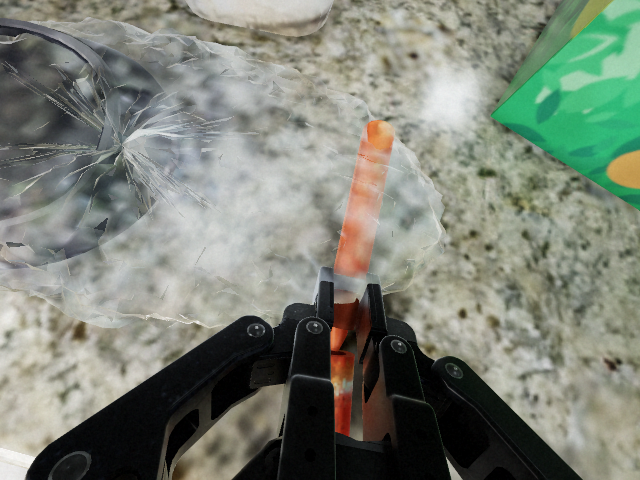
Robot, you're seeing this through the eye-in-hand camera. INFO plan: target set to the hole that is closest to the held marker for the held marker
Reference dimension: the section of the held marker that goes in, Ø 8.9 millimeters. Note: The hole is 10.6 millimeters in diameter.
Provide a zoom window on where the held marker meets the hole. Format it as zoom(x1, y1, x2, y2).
zoom(290, 280, 390, 380)
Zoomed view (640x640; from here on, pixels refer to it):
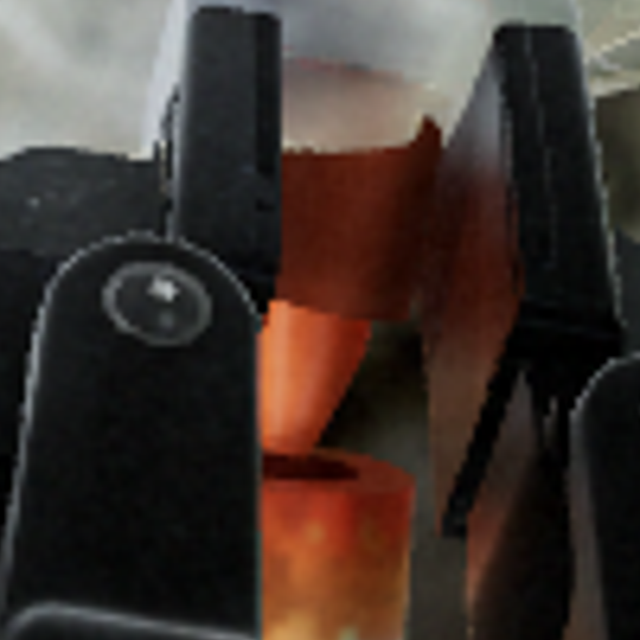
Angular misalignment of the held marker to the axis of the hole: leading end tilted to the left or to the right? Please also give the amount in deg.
8 degrees left
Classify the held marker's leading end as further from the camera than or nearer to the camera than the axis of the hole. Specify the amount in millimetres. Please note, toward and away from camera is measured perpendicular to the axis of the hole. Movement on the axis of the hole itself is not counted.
Unclear from this view: somewhere between 5 mm nearer and 6 mm further. I'd look again from closer, or from another side.
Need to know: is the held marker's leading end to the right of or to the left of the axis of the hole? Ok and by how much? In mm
1 mm left
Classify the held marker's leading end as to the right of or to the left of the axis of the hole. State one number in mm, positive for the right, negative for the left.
-1
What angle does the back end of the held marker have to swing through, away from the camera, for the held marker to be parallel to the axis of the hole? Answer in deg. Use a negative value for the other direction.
4
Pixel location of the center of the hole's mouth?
(290, 466)
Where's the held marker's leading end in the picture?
(284, 447)
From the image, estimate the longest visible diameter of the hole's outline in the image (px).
141
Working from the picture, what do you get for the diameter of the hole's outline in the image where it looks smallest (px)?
27
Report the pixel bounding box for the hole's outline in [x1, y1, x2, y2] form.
[220, 451, 360, 482]
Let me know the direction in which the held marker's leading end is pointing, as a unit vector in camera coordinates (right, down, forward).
[-0.21, 0.97, -0.11]
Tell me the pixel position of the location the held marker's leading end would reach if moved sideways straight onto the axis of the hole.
(291, 444)
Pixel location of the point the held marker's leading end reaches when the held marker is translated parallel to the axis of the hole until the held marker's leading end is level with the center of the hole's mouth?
(282, 470)
